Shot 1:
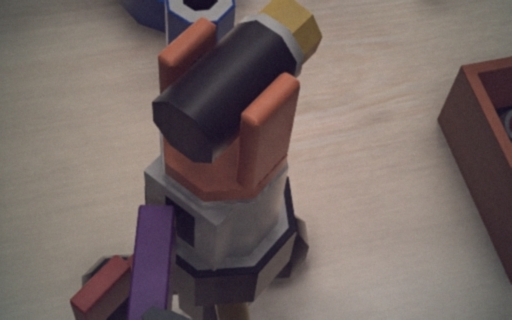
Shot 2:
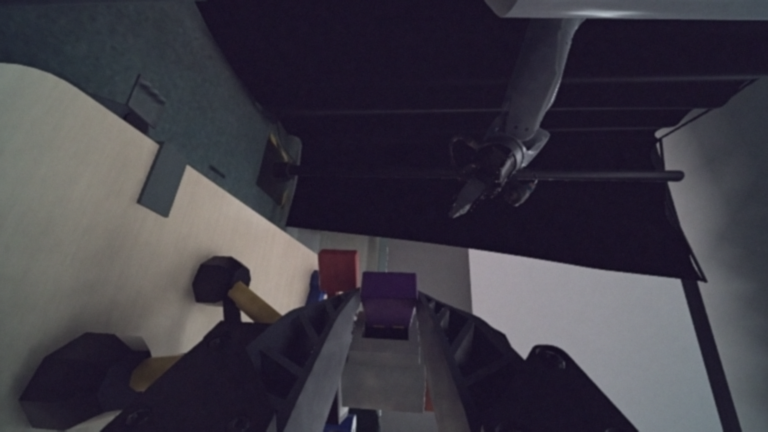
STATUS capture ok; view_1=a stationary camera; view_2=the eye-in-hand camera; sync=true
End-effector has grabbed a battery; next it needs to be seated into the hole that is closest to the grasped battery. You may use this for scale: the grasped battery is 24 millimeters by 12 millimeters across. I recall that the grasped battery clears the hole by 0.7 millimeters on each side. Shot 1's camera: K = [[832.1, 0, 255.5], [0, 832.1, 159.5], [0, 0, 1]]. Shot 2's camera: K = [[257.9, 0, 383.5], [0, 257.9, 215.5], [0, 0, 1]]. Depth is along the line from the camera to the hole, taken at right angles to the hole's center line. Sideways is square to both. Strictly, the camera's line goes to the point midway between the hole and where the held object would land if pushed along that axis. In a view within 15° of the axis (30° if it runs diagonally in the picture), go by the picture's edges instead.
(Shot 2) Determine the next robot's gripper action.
Swing the battery's back end 37° farther from the camera, pivoting on its leading end. Move the battery 2 mm left and 5 mm closer to the camera. Then slide it straight in.
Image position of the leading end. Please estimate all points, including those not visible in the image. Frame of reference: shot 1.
[158, 221]
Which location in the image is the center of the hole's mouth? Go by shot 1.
[180, 223]
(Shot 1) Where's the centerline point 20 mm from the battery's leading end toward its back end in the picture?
[153, 274]
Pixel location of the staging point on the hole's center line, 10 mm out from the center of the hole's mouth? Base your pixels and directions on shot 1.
[160, 243]
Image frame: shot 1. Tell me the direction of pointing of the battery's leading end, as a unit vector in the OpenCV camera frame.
[0.02, -0.84, 0.54]
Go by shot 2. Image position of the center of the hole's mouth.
[385, 330]
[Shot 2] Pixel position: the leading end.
[389, 316]
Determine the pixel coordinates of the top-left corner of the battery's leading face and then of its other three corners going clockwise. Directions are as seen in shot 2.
[368, 305], [409, 307], [410, 328], [367, 327]
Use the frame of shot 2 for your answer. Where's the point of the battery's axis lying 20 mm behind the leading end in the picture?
[389, 306]
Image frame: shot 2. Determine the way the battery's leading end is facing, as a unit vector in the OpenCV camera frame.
[0.02, 0.59, 0.80]
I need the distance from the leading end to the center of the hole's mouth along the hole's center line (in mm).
5
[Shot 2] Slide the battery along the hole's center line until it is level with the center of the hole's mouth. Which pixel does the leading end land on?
[388, 323]
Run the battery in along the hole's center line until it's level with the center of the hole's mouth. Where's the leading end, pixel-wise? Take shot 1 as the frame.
[167, 211]
